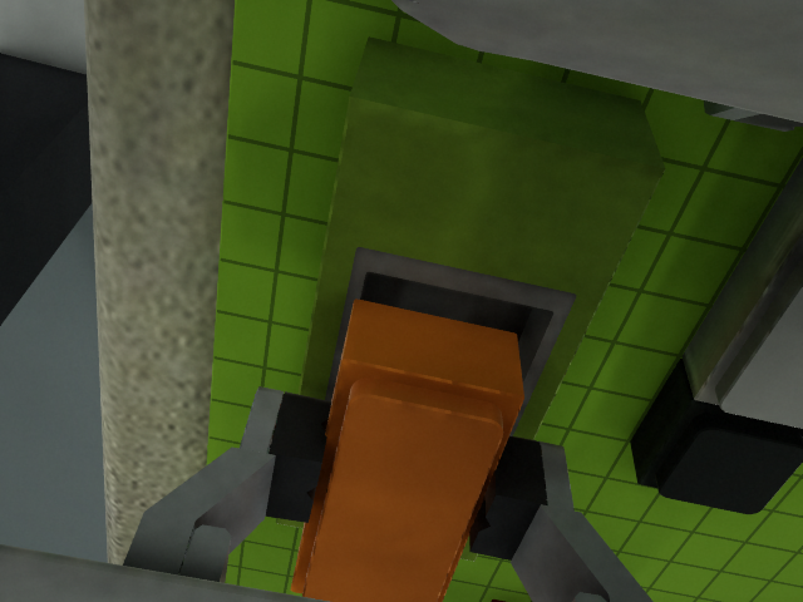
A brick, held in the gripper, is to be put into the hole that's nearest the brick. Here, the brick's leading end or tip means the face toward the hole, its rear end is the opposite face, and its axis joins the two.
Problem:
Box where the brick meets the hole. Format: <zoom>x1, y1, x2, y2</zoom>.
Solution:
<zoom>110, 122, 590, 602</zoom>
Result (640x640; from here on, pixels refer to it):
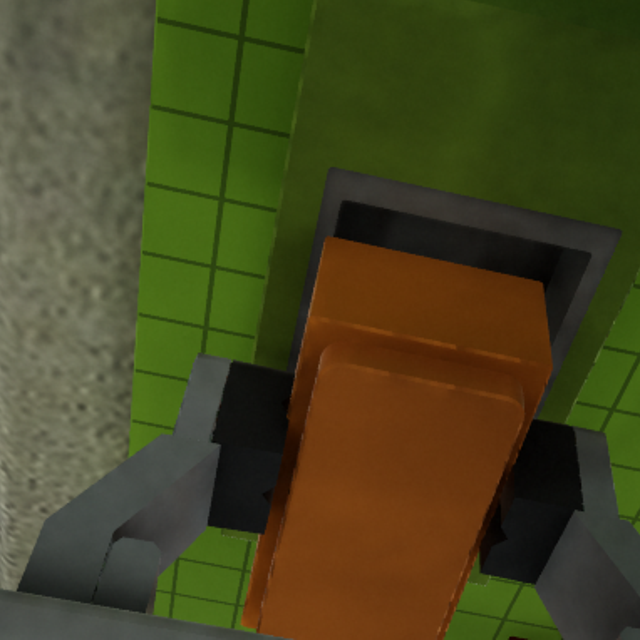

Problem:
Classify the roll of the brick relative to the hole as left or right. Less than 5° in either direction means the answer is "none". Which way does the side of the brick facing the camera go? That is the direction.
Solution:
none
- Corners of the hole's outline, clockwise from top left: (341, 199), (593, 253), (471, 529), (276, 491)
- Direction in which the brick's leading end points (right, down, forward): [0.06, -0.54, 0.84]

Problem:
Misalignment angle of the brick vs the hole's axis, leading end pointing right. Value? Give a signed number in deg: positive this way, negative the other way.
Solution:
-1
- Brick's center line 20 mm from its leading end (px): (379, 516)
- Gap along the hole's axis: 5.6 mm

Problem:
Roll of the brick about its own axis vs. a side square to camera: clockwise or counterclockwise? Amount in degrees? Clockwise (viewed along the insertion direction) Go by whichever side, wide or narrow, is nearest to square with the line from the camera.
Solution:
Clockwise, 9°

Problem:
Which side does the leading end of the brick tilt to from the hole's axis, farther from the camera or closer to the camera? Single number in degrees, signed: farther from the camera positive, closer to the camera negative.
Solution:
+6

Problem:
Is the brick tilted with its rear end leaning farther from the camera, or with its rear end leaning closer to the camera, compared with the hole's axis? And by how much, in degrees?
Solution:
Closer, 6°
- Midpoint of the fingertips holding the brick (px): (393, 414)

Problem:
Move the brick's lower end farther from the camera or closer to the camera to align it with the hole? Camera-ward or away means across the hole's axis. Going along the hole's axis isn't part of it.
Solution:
Closer

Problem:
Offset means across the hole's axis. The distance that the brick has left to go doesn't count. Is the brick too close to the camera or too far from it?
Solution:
Too far
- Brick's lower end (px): (387, 419)
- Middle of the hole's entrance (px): (415, 386)
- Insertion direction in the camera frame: [0.08, -0.63, 0.77]
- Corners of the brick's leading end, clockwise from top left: (326, 234), (544, 281), (436, 567), (259, 533)
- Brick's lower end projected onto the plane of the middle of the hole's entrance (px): (390, 393)
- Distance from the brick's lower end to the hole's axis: 4.5 mm
